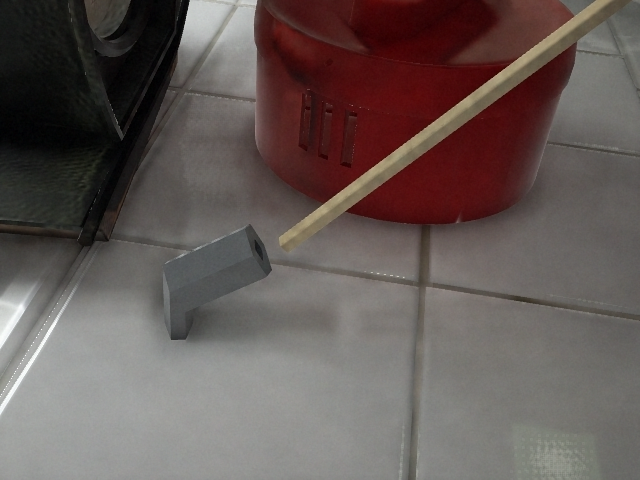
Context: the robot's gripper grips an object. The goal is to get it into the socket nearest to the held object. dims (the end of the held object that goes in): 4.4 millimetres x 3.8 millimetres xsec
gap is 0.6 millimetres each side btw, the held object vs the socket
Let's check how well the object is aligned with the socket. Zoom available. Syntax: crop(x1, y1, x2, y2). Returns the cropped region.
crop(220, 130, 370, 280)
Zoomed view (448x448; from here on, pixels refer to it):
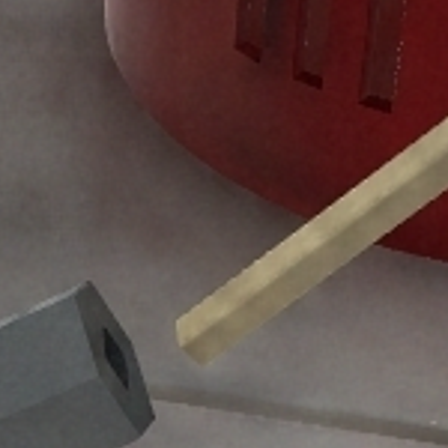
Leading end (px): (190, 343)
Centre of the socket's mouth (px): (115, 358)
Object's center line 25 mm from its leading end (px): (396, 191)
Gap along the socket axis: 7 mm
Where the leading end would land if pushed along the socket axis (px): (125, 372)
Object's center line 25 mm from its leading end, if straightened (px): (432, 237)
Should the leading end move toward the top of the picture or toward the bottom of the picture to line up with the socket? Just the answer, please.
Up
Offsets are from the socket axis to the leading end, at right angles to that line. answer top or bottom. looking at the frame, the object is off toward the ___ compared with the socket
bottom
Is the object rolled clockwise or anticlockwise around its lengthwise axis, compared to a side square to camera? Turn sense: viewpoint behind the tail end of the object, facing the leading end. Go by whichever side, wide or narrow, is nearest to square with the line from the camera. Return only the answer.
Anticlockwise
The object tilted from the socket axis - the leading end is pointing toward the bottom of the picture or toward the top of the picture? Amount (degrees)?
Down, 12°
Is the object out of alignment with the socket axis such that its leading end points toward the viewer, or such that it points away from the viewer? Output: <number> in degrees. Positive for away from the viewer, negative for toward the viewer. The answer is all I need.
9
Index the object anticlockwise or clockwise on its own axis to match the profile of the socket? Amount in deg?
Can't tell exactly from this view: probably between 8° clockwise and 22° anticlockwise. I'd look again from closer, or from another side.
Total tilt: 15°
